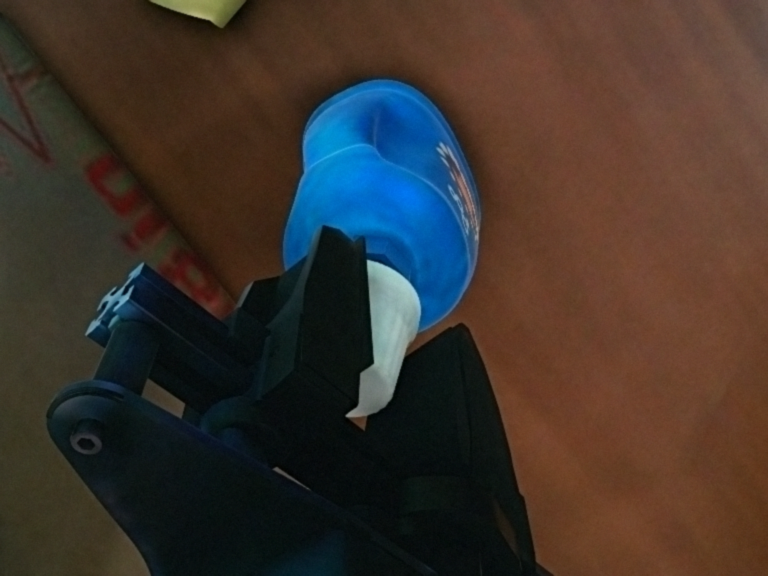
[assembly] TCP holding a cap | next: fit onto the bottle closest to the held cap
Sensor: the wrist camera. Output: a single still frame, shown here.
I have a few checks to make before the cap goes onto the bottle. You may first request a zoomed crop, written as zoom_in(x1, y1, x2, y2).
zoom_in(300, 220, 470, 390)
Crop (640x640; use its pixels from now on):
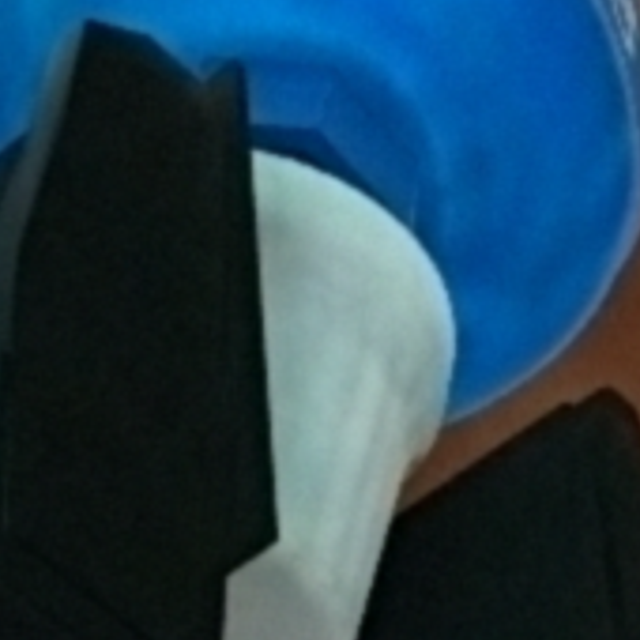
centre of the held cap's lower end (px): (232, 305)
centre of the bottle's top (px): (242, 278)
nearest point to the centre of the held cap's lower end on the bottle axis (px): (231, 313)
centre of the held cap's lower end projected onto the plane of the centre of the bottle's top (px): (242, 270)
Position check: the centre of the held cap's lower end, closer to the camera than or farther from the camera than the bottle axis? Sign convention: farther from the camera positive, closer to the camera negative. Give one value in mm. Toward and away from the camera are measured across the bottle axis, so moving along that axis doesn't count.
-0.5
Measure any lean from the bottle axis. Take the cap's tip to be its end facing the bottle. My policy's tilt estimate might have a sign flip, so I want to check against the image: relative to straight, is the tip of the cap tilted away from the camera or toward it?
The tip is tilted toward the camera.
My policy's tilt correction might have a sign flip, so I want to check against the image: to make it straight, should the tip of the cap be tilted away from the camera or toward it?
The tip should be tilted away from the camera.
